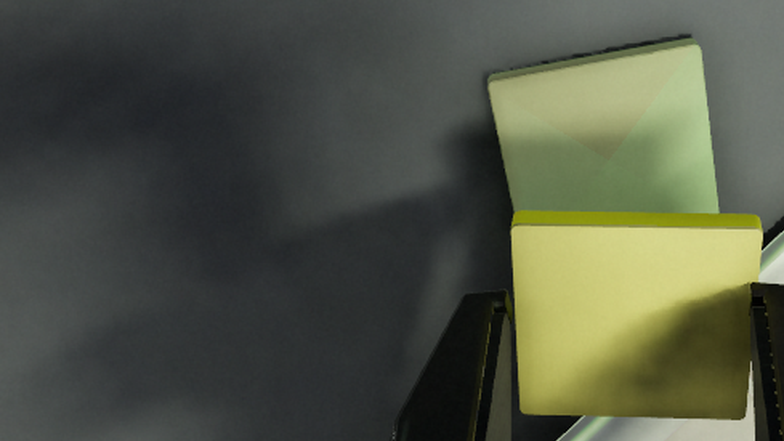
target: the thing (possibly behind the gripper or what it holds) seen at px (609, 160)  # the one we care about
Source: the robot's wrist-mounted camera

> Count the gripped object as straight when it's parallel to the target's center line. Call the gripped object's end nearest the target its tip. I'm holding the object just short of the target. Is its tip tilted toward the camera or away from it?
Toward the camera.
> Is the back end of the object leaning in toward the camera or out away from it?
away
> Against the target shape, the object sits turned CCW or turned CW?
CW
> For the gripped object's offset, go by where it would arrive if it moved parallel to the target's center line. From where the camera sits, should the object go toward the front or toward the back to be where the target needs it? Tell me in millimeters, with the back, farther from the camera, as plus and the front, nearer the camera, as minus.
-9.2 mm
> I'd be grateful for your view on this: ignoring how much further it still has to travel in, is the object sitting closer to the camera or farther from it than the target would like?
farther
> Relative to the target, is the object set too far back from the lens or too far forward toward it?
Too far back from the lens, 9.2 mm.
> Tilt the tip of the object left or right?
Left
